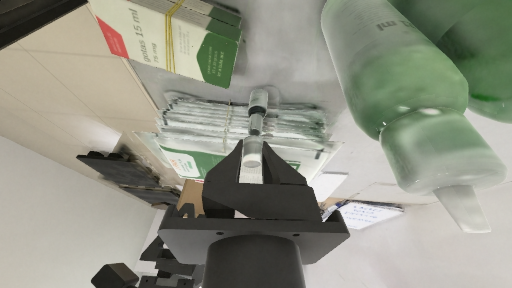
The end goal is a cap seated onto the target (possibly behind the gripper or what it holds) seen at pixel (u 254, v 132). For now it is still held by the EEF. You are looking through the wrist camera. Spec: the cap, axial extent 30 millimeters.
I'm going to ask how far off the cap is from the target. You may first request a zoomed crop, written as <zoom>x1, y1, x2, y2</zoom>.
<zoom>200, 90, 300, 190</zoom>
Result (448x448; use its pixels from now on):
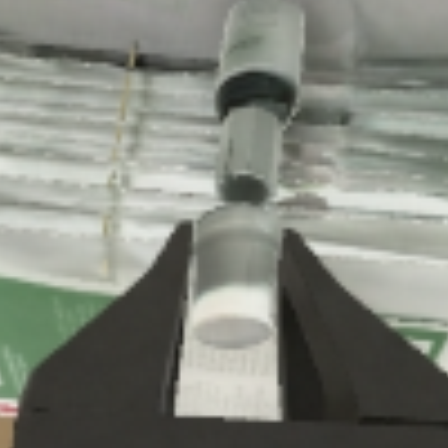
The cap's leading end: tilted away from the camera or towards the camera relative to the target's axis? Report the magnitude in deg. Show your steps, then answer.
Leading end at [238, 226]
20 mm back along its center line: [234, 297]
If it were straight, that would be at [231, 296]
The difference has a component of 0.1 px away from the camera
At about 2.13 px/mm, that's 0.1 / 2.13 = 0.0 mm
Its back end leans asin(0.0 / 20) = 0° that way
Final answer: 0 degrees
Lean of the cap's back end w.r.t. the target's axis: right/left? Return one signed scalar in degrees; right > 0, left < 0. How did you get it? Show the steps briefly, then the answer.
Leading end at [238, 226]
20 mm back along its center line: [234, 297]
If it were straight, that would be at [231, 296]
The difference has a component of 3.1 px right
At about 4.31 px/mm, that's 3.1 / 4.31 = 0.7 mm
Its back end leans asin(0.7 / 20) = 2° that way, so its leading end points left
Final answer: 2
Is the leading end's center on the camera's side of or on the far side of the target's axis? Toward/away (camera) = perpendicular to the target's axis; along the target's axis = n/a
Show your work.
Leading end at [238, 226], target at [244, 191]
Gap along the axis ≈ 18.6 mm
Pushed straight on, it lands at [245, 168]
Its miss has a component of 22.6 px towards the camera
Scale that way ≈ 2.35 px/mm
Offset = 22.6 / 2.35 = 9.6 mm
Final answer: camera's side
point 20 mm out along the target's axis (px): [238, 252]
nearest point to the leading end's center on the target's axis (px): [238, 247]
